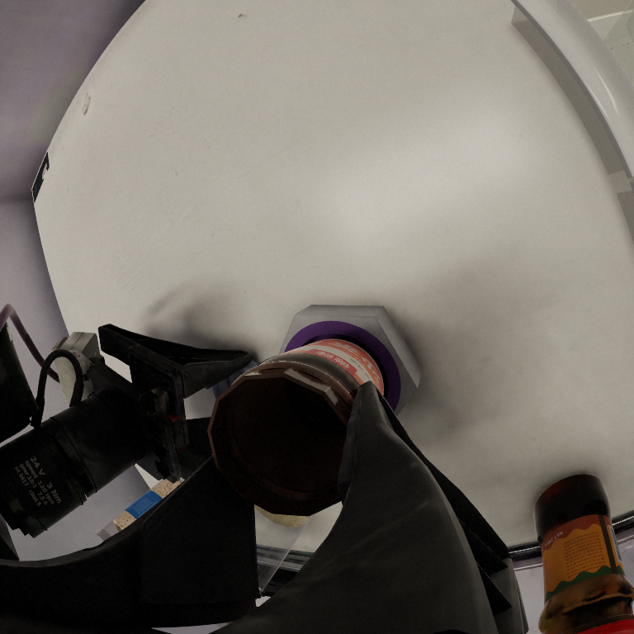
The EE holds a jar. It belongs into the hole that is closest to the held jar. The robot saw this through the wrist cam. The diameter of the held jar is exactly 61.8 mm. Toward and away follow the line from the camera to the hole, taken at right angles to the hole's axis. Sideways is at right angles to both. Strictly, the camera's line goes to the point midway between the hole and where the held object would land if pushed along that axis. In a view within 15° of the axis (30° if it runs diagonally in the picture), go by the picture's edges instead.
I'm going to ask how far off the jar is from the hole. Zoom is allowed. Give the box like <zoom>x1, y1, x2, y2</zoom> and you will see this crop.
<zoom>190, 230, 510, 550</zoom>
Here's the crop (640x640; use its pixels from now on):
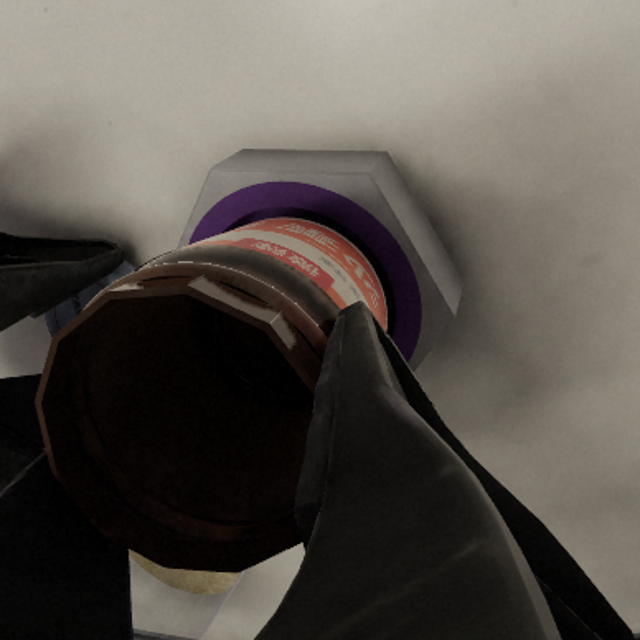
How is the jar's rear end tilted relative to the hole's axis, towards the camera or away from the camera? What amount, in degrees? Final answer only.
Towards, 18°
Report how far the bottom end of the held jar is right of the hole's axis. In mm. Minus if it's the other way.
1
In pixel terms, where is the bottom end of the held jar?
(288, 315)
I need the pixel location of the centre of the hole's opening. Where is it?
(295, 303)
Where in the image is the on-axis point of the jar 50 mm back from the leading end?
(245, 363)
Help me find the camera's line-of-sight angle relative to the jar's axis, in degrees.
18°
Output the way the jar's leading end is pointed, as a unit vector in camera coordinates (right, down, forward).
[0.25, -0.01, 0.97]
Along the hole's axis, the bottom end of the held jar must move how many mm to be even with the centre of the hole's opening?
8 mm
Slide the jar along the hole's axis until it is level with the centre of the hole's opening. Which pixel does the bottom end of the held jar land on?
(297, 303)
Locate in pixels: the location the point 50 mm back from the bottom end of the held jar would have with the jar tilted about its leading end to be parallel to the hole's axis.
(216, 407)
